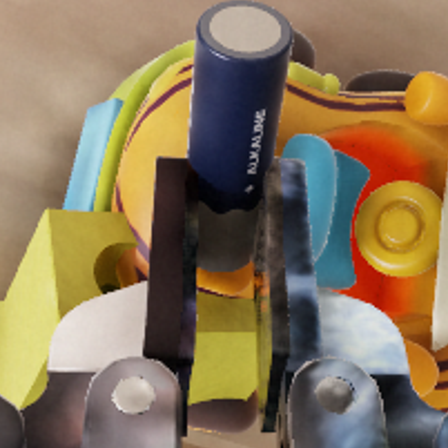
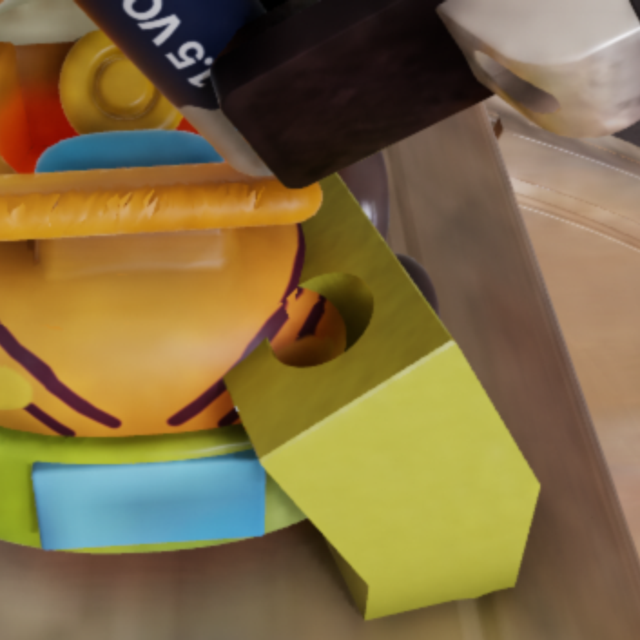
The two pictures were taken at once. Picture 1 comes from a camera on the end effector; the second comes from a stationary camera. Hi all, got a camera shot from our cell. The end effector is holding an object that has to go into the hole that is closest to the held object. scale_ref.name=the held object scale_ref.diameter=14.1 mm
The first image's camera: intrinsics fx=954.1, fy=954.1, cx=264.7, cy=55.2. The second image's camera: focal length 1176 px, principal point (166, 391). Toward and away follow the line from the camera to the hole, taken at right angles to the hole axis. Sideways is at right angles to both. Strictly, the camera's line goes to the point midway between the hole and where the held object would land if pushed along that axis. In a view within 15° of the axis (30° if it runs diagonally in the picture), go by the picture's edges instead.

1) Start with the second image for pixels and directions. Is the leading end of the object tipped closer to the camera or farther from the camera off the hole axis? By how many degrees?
17° farther
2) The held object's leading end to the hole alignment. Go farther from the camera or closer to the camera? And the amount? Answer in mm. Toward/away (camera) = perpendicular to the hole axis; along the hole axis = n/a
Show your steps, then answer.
The second image: leading end at (277, 129), hole at (318, 319)
The first image: leading end at (219, 245), hole at (131, 275)
Let g be the gap along the axis, d the offset away from the second image's camera, and s the offset to the right in the second image
s ≈ 8.8 mm
In the second image it looks 21.6 mm out along the axis: 0.72 g + 0.69 d - 0.03 s = 21.6
In the first image it looks 10.8 mm across the axis (right is positive): 0.81 d + 0.58 s = 10.8
Solving: g = 23.6 mm, d = 7.0 mm
Answer: 7.0 mm closer
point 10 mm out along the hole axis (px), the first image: (148, 246)
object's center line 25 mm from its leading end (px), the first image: (230, 149)
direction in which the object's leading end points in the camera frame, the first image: [-0.11, 0.75, 0.65]
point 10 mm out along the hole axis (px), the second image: (285, 272)
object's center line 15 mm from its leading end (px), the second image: (223, 64)
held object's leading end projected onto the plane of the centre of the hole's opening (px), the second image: (355, 252)
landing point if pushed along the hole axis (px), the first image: (173, 314)
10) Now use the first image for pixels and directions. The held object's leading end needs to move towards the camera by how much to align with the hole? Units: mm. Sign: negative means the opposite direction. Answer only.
-2.6
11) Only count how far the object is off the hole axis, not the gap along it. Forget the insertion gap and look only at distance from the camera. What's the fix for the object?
Move it away from the camera.
